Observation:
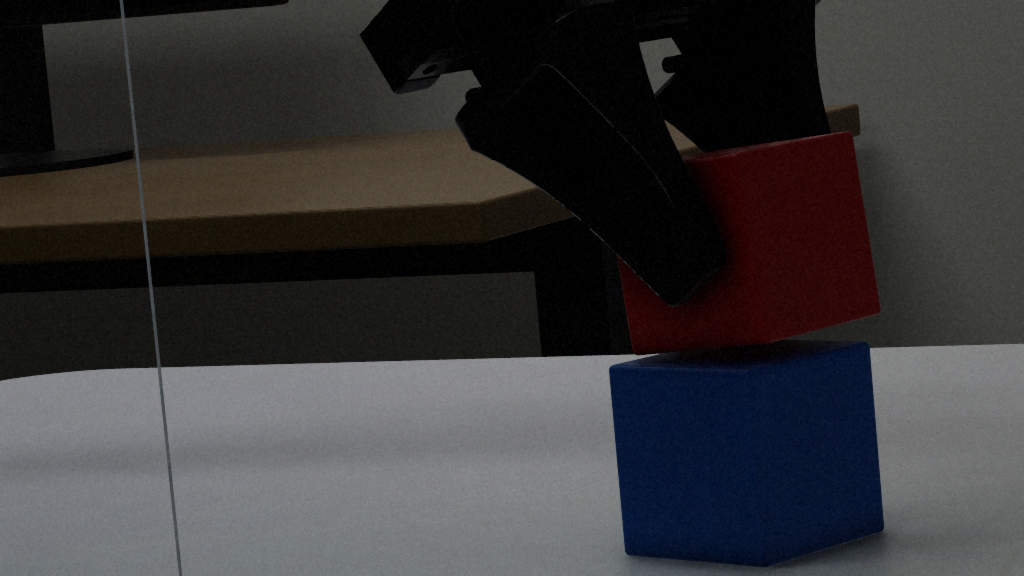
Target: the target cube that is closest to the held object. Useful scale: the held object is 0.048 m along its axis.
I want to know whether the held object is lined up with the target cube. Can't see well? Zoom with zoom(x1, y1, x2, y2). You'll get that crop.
zoom(500, 30, 1010, 540)
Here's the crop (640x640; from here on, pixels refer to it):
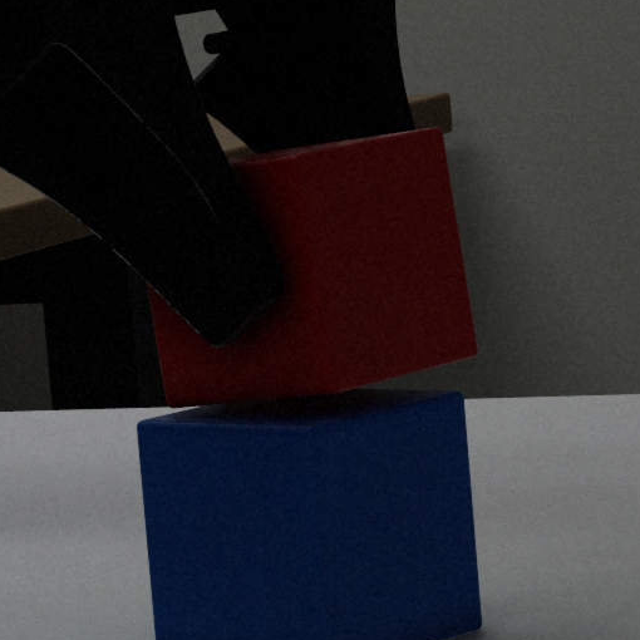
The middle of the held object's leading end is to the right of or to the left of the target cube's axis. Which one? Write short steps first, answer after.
Lower end at (323,382), target cube at (299,405)
Gap along the axis ≈ 3.5 mm
Pushed straight on, it lands at (325,399)
Its miss has a component of 25.7 px right
Scale that way ≈ 4.86 px/mm
Offset = 25.7 / 4.86 = 5.3 mm
Answer: Right
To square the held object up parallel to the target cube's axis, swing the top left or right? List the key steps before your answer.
Lower end at (323,382)
30 mm back along its center line: (300,239)
If it were straight, that would be at (311,238)
The difference has a component of 11.3 px left
At about 4.86 px/mm, that's 11.3 / 4.86 = 2.3 mm
Its top leans asin(2.3 / 30) = 4° that way, so its lower end points right
Answer: Right
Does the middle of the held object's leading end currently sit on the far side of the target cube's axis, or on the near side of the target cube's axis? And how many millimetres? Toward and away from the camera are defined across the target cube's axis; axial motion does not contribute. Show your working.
Lower end at (323,382), target cube at (299,405)
Gap along the axis ≈ 3.5 mm
Pushed straight on, it lands at (325,399)
Its miss has a component of 3.6 px to the far side
Scale that way ≈ 0.64 px/mm
Offset = 3.6 / 0.64 = 5.6 mm
Answer: 5.6 mm to the far side
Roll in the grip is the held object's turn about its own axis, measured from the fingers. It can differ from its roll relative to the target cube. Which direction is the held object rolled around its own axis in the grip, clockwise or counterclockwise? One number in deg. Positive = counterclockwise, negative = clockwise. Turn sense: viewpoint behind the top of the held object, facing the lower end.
+1
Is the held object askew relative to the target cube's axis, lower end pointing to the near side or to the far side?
Near side
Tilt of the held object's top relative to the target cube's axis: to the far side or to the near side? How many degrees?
3° to the far side
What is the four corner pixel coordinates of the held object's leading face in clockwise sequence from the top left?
(165,409), (310,372), (481,355), (338,393)
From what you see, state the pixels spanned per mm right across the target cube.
4.9
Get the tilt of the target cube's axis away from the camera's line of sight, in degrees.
82
